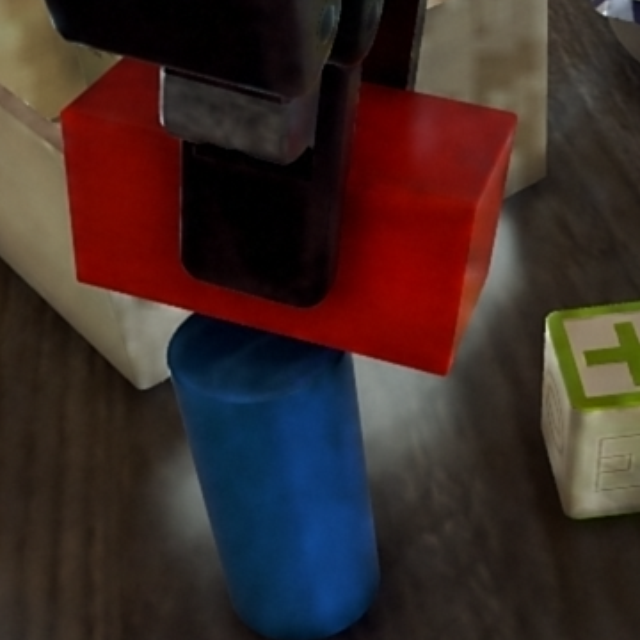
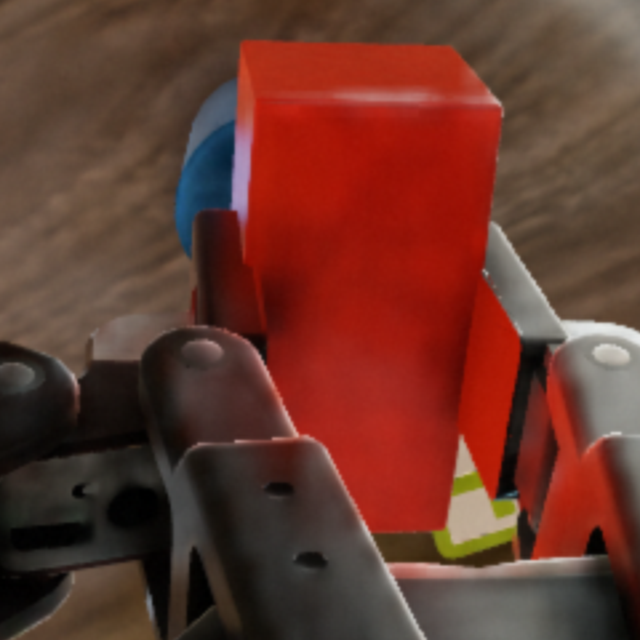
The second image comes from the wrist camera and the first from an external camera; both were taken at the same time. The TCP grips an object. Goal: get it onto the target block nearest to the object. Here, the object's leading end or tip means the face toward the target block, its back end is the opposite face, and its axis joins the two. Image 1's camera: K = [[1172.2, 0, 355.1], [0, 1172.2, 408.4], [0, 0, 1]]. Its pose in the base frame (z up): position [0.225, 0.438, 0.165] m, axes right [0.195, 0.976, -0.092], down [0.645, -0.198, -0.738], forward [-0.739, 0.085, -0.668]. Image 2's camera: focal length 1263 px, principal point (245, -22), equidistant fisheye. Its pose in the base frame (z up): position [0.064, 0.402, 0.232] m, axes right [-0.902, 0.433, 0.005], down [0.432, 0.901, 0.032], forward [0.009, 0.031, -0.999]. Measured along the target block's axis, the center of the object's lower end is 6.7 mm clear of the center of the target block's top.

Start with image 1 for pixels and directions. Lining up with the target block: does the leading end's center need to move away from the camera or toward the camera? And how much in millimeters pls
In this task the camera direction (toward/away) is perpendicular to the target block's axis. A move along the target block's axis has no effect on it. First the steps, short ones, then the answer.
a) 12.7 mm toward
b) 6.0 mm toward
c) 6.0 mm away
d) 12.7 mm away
Image 1: leading end at (287, 279), target block at (257, 341)
Image 2: leading end at (331, 243), target block at (273, 210)
Let g be the gap along the axis, d the offset away from image 1's camera, and s the offset to the right in image 1
s ≈ 6.5 mm
In image 1 it looks 8.9 mm out along the axis: 0.79 g + 0.61 d - 0.01 s = 8.9
In image 2 it looks 7.6 mm across the axis (right is positive): 0.96 d + 0.28 s = 7.6
Solving: g = 6.7 mm, d = 6.0 mm
Answer: b
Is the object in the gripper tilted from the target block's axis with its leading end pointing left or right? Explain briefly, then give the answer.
Leading end at (287, 279)
10 mm back along its center line: (290, 225)
If it were straight, that would be at (279, 226)
The difference has a component of 11.5 px right
At about 6.47 px/mm, that's 11.5 / 6.47 = 1.8 mm
Its back end leans asin(1.8 / 10) = 10° that way, so its leading end points left
Answer: left
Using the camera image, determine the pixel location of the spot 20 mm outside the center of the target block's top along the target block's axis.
(237, 236)
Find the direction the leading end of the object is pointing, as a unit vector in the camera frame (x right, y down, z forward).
[-0.09, 0.75, 0.65]
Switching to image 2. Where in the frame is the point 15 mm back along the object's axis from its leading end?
(346, 288)
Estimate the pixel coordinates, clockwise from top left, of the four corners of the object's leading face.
(240, 37), (452, 44), (409, 421), (217, 421)
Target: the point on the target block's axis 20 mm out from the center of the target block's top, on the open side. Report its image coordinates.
(277, 242)
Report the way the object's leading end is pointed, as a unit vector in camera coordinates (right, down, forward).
[-0.07, -0.20, 0.98]
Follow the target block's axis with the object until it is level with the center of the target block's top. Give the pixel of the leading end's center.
(328, 233)
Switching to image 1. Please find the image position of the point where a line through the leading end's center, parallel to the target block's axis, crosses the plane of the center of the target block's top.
(292, 312)
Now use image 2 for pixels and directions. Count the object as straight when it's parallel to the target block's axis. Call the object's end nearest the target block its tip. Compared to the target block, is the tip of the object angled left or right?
Left.
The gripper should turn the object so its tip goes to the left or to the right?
So the tip goes to the right.
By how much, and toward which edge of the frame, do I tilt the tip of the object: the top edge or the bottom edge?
9° toward the bottom edge
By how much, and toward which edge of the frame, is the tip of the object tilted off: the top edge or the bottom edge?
9° toward the top edge
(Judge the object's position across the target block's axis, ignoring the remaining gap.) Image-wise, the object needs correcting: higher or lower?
Higher
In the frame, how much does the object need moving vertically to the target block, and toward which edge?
3.5 mm, toward the top edge
